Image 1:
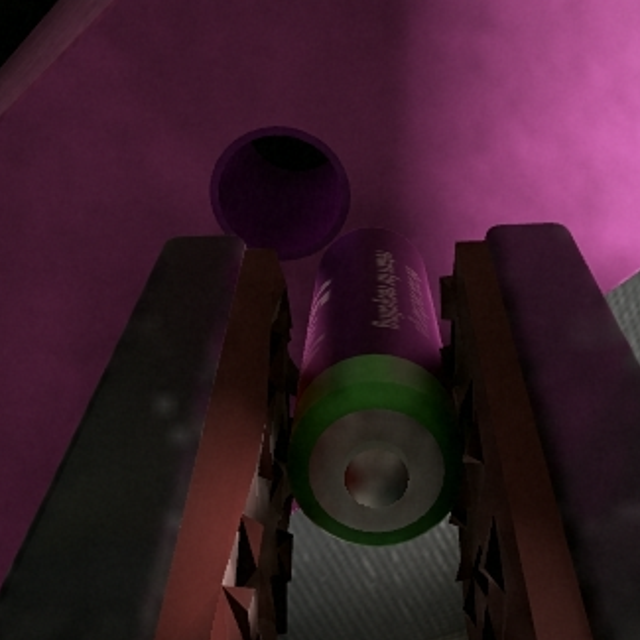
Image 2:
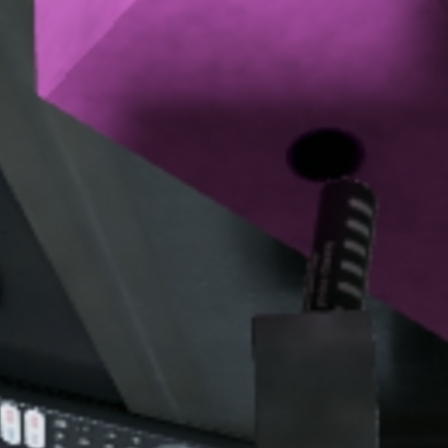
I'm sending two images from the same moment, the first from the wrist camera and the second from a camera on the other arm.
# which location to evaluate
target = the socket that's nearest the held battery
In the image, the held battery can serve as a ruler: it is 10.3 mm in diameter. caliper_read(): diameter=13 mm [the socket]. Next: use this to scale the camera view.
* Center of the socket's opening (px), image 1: [279, 195]
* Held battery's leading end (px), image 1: [371, 279]
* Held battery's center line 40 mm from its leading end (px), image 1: [375, 449]
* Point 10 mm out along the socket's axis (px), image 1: [271, 232]
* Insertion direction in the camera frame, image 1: [0.04, -0.51, 0.86]
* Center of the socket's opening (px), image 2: [325, 157]
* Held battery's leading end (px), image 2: [348, 197]
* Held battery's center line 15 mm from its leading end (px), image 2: [336, 282]
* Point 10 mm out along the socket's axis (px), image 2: [328, 209]
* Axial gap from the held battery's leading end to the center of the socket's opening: 0.0142 m
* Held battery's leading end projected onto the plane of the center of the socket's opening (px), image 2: [344, 116]
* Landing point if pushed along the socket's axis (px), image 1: [372, 222]

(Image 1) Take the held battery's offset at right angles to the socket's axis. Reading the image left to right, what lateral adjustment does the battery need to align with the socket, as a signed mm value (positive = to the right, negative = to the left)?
-10.0 mm

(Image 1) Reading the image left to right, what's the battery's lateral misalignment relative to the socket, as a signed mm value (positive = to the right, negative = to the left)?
+10.0 mm

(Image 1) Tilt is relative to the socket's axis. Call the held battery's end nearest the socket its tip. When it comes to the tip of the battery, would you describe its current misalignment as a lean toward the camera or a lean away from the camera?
Away

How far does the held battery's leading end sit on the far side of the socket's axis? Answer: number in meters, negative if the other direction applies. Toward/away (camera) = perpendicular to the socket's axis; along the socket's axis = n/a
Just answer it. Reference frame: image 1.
+0.0018

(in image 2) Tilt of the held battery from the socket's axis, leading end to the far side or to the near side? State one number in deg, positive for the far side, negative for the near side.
+1

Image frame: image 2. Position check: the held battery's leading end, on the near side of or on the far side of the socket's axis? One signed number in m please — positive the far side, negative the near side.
-0.0095

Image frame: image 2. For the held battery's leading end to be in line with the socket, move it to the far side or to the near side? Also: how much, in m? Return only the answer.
Far side, 0.0095 m
